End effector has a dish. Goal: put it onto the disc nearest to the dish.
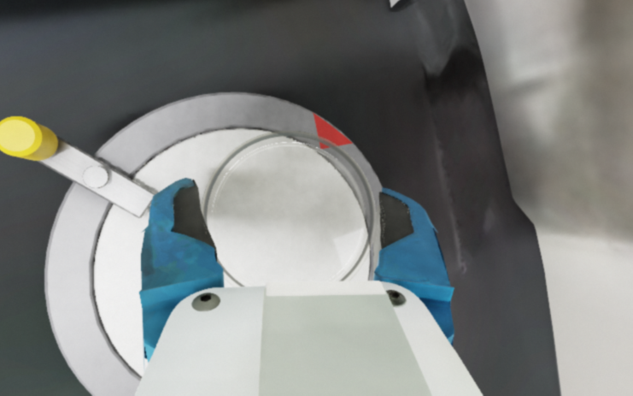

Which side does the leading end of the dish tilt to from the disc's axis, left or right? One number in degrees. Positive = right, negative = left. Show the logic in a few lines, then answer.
Leading end at x=289, y=216
10 mm back along its center line: x=289, y=214
If it were straight, that would be at x=294, y=217
The difference has a component of 4.7 px left
At about 1.75 px/mm, that's 4.7 / 1.75 = 2.7 mm
Its rear end leans asin(2.7 / 10) = 16° that way, so its leading end points right
Final answer: 16

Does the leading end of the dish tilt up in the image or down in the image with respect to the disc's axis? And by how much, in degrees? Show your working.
Leading end at x=289, y=216
10 mm back along its center line: x=289, y=214
If it were straight, that would be at x=294, y=217
The difference has a component of 3.1 px up in the image
At about 1.83 px/mm, that's 3.1 / 1.83 = 1.7 mm
Its rear end leans asin(1.7 / 10) = 10° that way, so its leading end points down in the image
Final answer: 10° down

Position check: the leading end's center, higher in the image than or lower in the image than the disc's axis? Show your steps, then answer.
Leading end at x=289, y=216, disc at x=249, y=264
Gap along the axis ≈ 24.2 mm
Pushed straight on, it lands at x=278, y=213
Its miss has a component of 49.6 px up in the image
Scale that way ≈ 1.58 px/mm
Offset = 49.6 / 1.58 = 31.4 mm
Final answer: Higher

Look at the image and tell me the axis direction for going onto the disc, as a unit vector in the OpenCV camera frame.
[-0.32, 0.01, 0.95]

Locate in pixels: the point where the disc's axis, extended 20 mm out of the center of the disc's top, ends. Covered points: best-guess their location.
x=255, y=271

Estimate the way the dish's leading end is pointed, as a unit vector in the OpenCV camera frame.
[-0.06, 0.18, 0.98]
